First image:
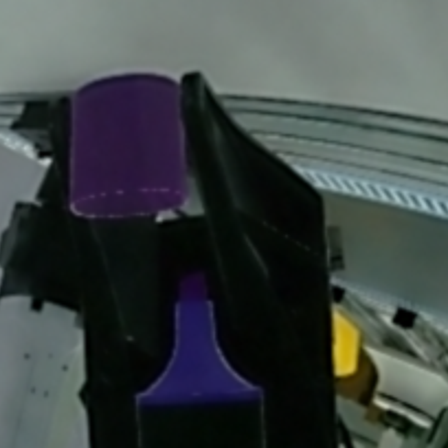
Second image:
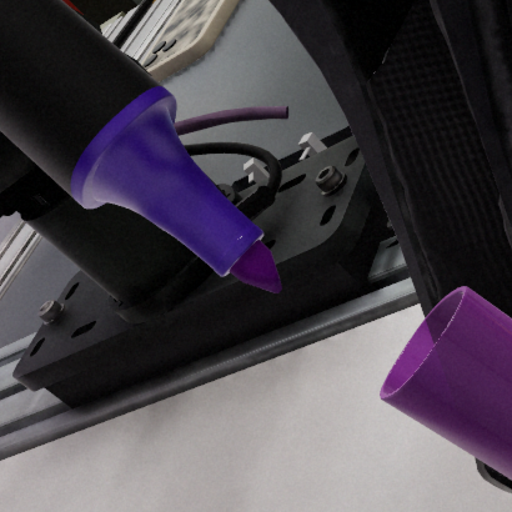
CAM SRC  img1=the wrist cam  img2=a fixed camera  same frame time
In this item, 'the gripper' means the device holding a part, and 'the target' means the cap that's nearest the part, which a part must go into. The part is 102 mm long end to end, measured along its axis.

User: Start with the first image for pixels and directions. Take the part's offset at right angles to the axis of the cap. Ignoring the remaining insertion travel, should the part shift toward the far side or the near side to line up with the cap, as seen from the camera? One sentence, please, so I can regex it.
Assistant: It should shift toward the far side.
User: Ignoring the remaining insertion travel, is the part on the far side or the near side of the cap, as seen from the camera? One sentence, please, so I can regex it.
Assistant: It is on the near side.
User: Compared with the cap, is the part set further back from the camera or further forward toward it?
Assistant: Further forward
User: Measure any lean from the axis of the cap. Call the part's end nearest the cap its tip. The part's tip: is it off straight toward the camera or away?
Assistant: Toward, by 8°.
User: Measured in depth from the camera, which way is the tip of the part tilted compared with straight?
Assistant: Toward the camera
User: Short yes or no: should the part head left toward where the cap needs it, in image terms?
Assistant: Yes
